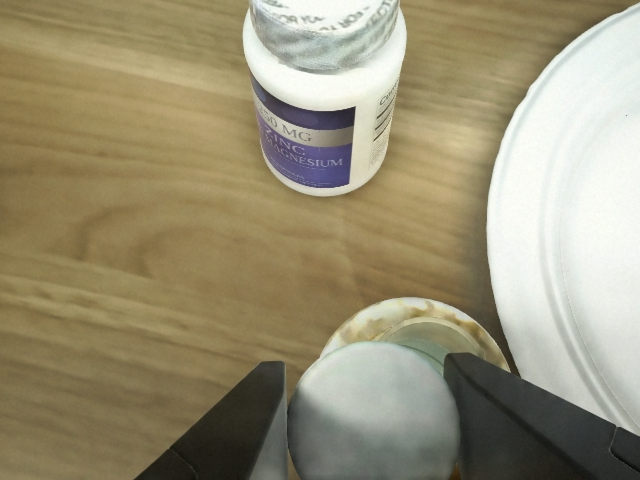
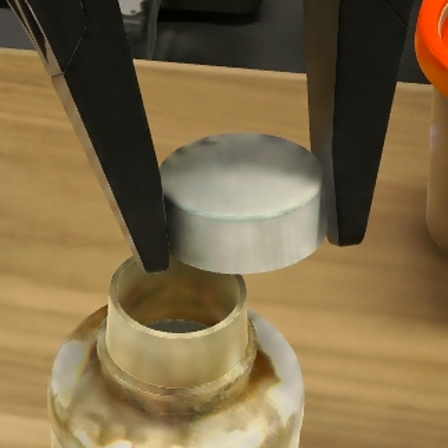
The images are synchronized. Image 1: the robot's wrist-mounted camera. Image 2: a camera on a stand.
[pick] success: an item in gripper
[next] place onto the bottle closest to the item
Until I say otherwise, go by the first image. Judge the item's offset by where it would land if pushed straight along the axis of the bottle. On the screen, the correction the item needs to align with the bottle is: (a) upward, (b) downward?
(a) upward
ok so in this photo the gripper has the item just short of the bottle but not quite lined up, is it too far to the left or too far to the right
too far to the left
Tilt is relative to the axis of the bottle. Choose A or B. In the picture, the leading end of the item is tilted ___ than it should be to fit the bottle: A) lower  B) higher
B
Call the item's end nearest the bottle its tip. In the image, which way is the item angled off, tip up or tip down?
Tip up
